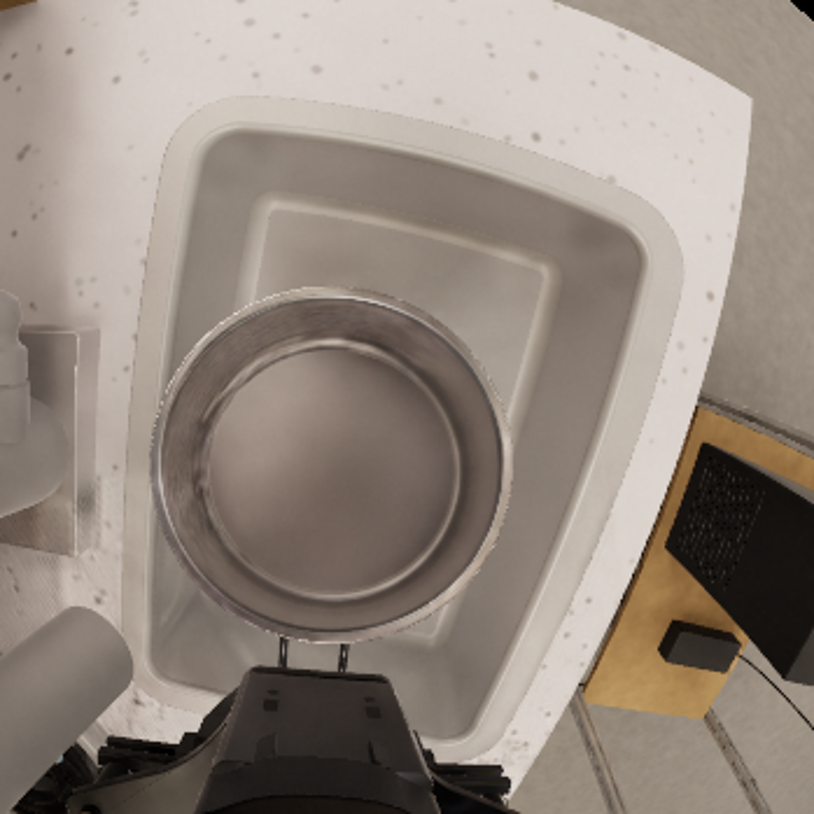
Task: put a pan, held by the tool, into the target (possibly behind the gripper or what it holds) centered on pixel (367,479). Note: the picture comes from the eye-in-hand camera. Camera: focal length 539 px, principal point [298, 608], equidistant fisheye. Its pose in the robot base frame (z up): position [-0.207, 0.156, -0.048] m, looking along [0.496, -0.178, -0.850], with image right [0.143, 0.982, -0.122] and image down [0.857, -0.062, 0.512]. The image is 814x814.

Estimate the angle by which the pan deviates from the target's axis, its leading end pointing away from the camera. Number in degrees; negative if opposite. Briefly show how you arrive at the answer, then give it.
Leading end at [331, 468]
20 mm back along its center line: [331, 462]
If it were straight, that would be at [326, 488]
The difference has a component of 24.7 px nearer to the camera
At about 3.42 px/mm, that's 24.7 / 3.42 = 7.2 mm
Its rear end leans asin(7.2 / 20) = 21° that way, so its leading end points further from the camera
So: 21
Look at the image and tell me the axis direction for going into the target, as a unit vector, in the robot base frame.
[0.00, 0.00, -1.00]
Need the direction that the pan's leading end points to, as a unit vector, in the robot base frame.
[0.35, -0.10, -0.93]
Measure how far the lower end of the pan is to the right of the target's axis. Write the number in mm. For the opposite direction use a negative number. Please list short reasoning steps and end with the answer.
Leading end at [331, 468], target at [367, 479]
Gap along the axis ≈ 23.7 mm
Pushed straight in, it lands at [336, 450]
Its miss has a component of 34.5 px to the left
Scale that way ≈ 2.81 px/mm
Offset = 34.5 / 2.81 = 12.3 mm
So: -12.3
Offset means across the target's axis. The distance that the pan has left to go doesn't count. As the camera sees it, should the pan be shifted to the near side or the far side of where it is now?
the far side
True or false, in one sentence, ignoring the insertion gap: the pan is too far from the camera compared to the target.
False, it is not too far from the camera.
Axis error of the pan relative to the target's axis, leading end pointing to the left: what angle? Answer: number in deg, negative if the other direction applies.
1
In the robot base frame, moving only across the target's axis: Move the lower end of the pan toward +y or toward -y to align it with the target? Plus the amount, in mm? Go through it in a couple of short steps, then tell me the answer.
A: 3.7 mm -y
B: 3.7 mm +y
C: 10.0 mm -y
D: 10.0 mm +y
Move to the right ≈ 12.3 mm, along [0.22, 0.98, 0.00]
Move further from the camera ≈ 9.3 mm, along [0.98, -0.22, 0.00]
y: 12.3 × 0.98 + 9.3 × -0.22 = 10.0 mm
So: D
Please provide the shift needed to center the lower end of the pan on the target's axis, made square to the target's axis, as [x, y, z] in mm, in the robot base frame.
[11.7, 10.0, 0.0]
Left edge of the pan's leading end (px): [199, 456]
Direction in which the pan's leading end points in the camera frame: [0.07, -0.17, 0.98]
